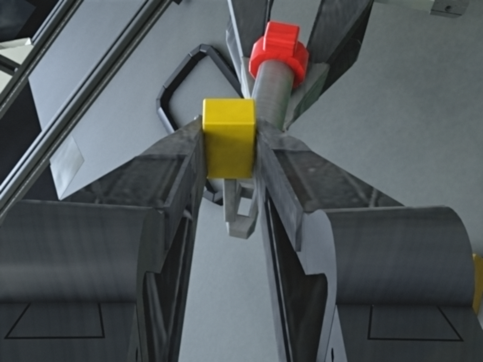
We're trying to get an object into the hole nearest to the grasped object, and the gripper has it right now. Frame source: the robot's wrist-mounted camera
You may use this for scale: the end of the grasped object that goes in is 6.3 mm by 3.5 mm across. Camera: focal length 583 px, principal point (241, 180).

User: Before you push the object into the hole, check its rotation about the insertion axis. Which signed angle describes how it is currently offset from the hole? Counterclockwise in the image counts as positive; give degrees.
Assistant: +13°
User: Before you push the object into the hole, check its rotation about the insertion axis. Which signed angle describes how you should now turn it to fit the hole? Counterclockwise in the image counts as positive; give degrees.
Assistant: -13°
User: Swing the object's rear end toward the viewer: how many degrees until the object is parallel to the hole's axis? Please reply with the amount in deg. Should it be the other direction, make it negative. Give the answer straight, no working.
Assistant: 5
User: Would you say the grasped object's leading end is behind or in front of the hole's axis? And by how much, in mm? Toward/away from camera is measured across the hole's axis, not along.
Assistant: In front, 6.8 mm
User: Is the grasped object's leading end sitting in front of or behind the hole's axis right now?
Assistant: In front
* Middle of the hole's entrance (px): (244, 199)
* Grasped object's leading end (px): (230, 217)
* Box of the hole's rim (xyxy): [234, 184, 255, 215]
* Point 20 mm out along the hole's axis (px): (246, 166)
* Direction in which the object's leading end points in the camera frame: [-0.01, 0.56, 0.83]
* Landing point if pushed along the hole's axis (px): (230, 219)
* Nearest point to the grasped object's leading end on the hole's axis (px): (245, 197)
